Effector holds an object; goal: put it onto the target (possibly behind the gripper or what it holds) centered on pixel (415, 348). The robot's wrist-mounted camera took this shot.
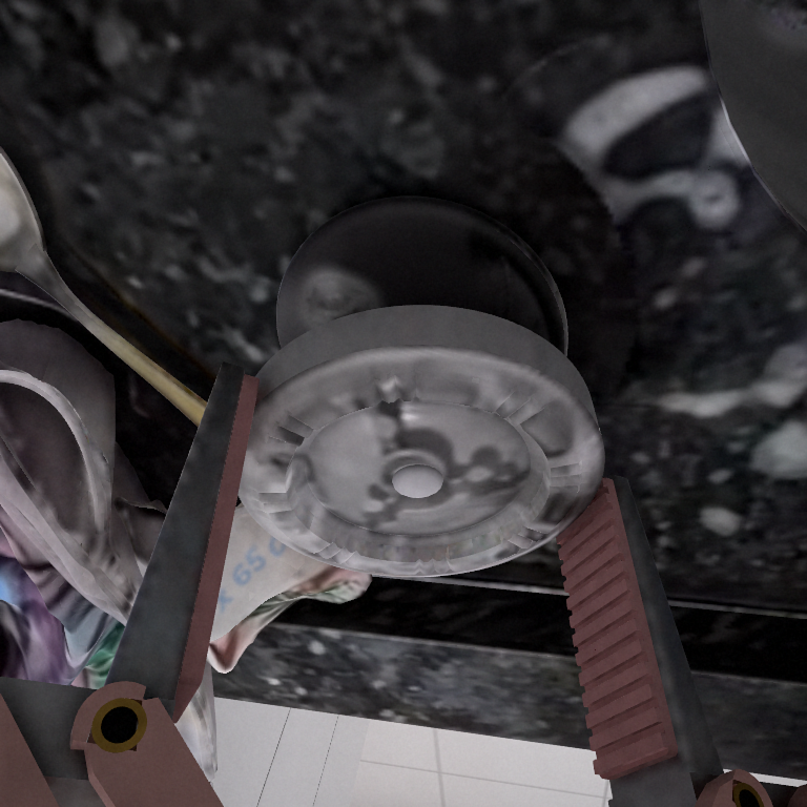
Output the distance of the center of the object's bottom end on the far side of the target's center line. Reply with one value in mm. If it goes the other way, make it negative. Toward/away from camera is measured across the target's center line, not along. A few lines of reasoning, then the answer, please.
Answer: Leading end at (416, 441), target at (415, 348)
Gap along the axis ≈ 19.7 mm
Pushed straight on, it lands at (430, 391)
Its miss has a component of 36.8 px to the far side
Scale that way ≈ 3.41 px/mm
Offset = 36.8 / 3.41 = 10.8 mm
So: 10.8

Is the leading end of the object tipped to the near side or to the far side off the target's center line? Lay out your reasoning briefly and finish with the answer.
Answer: Leading end at (416, 441)
10 mm back along its center line: (417, 477)
If it were straight, that would be at (408, 471)
The difference has a component of 3.9 px to the far side
At about 3.43 px/mm, that's 3.9 / 3.43 = 1.1 mm
Its rear end leans asin(1.1 / 10) = 6° that way, so its leading end points to the near side
So: near side

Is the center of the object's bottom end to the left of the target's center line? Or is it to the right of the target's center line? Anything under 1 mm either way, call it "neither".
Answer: right

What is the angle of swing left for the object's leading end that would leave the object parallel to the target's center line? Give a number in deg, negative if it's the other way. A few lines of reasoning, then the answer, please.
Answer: Leading end at (416, 441)
10 mm back along its center line: (417, 477)
If it were straight, that would be at (408, 471)
The difference has a component of 10.6 px right
At about 4.71 px/mm, that's 10.6 / 4.71 = 2.3 mm
Its rear end leans asin(2.3 / 10) = 13° that way, so its leading end points left
So: -13

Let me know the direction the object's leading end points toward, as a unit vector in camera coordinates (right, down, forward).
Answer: [-0.01, -0.72, 0.69]

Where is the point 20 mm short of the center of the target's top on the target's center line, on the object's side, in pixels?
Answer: (399, 397)

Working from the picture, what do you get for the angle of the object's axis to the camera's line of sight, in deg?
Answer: 49
